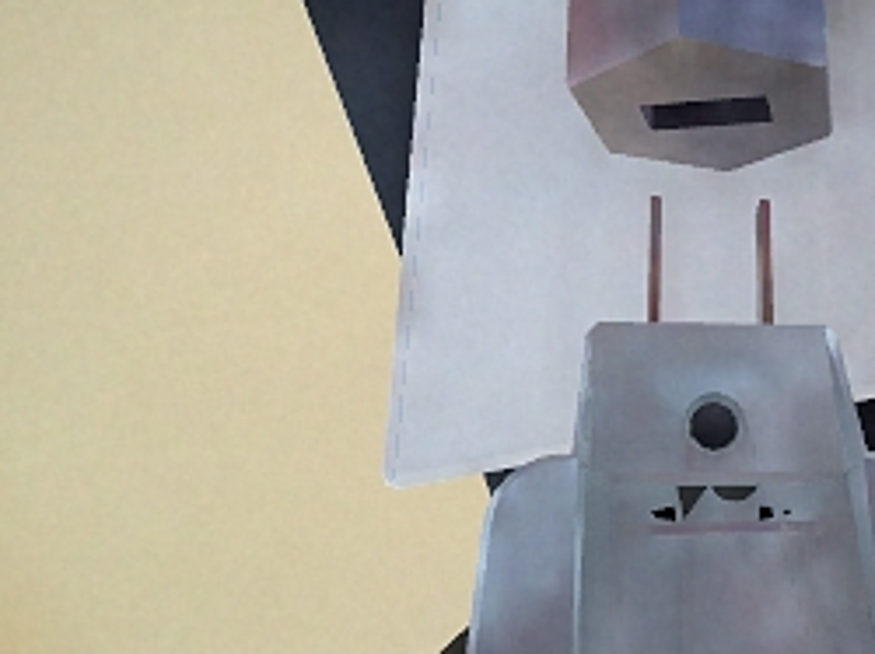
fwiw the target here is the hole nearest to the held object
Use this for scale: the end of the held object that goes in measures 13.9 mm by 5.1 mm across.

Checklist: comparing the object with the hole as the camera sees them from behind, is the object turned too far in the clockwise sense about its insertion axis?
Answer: Yes
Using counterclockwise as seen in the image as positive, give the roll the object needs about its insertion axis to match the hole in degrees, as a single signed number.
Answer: 13
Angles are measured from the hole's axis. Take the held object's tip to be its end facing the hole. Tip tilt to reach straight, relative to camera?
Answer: 2° toward the camera.
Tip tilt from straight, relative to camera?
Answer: 2° away from the camera.
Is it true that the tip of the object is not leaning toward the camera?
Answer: Yes
